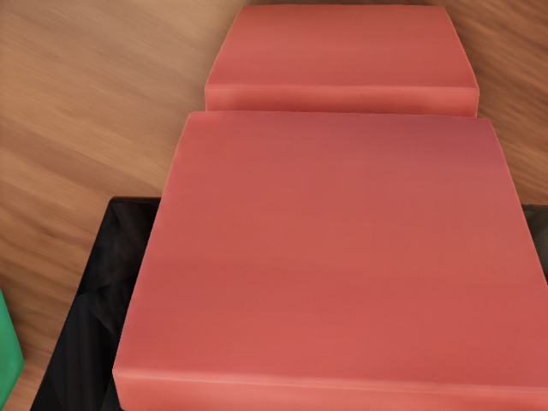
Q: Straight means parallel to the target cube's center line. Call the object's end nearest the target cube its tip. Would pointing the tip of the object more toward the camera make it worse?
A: Yes
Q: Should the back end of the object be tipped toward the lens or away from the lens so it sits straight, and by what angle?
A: Toward the lens, 8.2°
